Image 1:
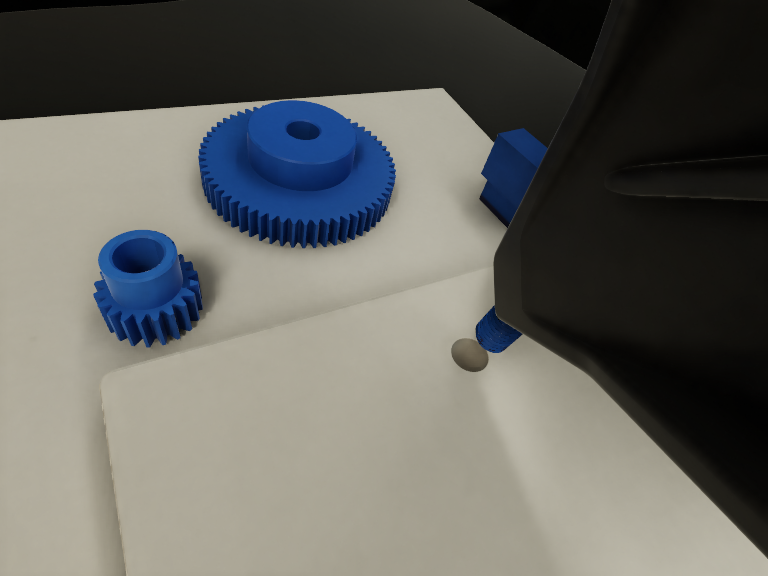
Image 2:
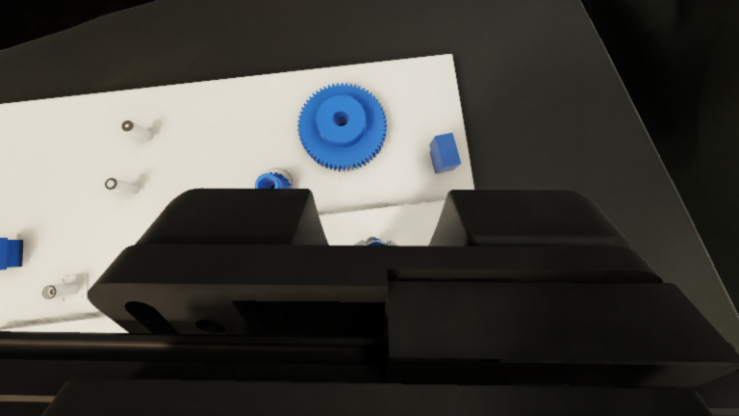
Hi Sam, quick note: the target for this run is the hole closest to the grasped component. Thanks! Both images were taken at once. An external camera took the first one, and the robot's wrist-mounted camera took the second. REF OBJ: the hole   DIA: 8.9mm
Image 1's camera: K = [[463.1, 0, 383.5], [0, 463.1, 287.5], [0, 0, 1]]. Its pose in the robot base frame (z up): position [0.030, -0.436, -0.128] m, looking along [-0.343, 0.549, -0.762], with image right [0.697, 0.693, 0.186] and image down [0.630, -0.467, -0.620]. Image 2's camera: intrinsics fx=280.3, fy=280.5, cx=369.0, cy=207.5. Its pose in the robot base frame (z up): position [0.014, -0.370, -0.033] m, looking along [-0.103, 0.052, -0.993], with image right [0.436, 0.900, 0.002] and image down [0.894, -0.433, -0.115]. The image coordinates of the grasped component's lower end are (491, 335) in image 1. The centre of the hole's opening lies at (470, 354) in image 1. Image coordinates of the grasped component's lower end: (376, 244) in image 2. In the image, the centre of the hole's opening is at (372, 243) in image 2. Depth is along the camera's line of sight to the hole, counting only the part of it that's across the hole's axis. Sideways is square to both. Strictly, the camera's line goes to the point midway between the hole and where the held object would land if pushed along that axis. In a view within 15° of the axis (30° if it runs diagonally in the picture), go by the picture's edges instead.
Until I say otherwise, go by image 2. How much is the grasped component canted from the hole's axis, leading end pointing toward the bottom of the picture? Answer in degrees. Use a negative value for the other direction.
-9

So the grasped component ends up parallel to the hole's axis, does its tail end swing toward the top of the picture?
Yes

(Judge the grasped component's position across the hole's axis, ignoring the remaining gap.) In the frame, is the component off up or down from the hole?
down

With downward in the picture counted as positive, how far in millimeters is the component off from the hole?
+0.7 mm
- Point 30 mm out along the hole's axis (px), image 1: (522, 272)
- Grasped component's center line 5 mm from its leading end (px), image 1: (501, 326)
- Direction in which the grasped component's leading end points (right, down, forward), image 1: [-0.21, 0.48, 0.85]
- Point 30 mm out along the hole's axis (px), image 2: (373, 244)
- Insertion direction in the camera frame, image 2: [0.00, 0.12, 0.99]
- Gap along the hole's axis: 8.5 mm
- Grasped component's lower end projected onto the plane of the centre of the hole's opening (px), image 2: (375, 244)
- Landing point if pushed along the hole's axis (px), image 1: (478, 355)

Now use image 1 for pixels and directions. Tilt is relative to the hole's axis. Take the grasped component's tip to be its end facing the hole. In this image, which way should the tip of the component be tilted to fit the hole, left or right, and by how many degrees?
Right, 6 degrees

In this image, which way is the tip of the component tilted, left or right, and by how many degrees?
Left, 6 degrees
